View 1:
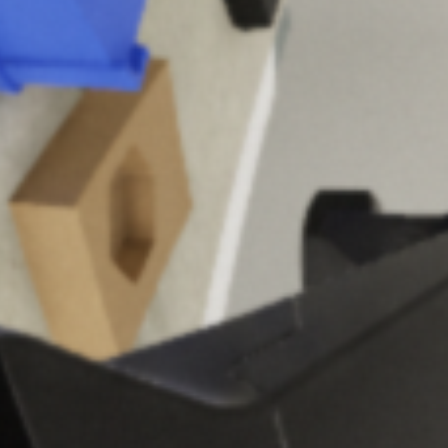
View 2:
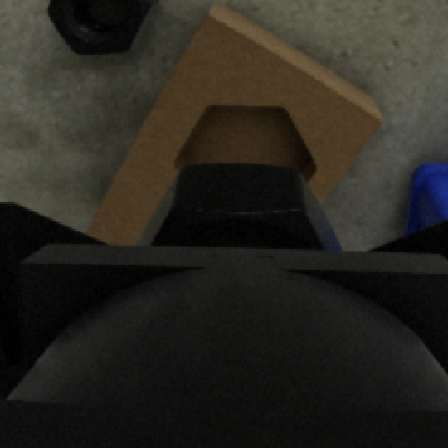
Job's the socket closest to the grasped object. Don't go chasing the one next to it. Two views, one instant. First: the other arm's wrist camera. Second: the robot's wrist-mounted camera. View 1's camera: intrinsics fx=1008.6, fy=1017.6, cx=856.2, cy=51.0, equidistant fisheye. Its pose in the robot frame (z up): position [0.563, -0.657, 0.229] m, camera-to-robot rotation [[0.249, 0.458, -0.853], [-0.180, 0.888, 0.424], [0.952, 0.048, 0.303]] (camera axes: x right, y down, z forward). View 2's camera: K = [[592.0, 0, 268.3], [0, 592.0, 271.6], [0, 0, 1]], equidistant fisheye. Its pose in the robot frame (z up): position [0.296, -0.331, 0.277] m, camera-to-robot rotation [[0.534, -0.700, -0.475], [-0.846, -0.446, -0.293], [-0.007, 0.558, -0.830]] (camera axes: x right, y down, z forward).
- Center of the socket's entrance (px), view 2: (245, 165)
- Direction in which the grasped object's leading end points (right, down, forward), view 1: [-0.96, -0.02, -0.30]
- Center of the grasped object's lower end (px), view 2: (239, 243)
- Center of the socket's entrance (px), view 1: (133, 214)
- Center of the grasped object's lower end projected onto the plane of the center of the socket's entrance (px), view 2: (250, 133)
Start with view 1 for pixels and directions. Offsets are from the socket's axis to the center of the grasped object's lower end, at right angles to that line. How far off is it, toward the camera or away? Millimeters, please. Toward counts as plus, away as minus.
+7.4 mm
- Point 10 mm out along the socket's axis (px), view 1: (152, 216)
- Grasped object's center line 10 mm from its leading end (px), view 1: (335, 259)
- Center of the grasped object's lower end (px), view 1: (314, 258)
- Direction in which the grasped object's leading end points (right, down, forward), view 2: [-0.02, -0.58, 0.82]
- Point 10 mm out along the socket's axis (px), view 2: (244, 174)
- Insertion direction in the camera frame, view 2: [0.01, -0.56, 0.83]
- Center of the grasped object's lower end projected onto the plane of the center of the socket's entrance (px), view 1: (126, 244)
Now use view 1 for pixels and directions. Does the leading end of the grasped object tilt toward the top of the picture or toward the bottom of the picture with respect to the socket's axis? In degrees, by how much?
2 degrees down
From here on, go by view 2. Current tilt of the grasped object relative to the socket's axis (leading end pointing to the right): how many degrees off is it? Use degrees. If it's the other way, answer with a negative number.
-1
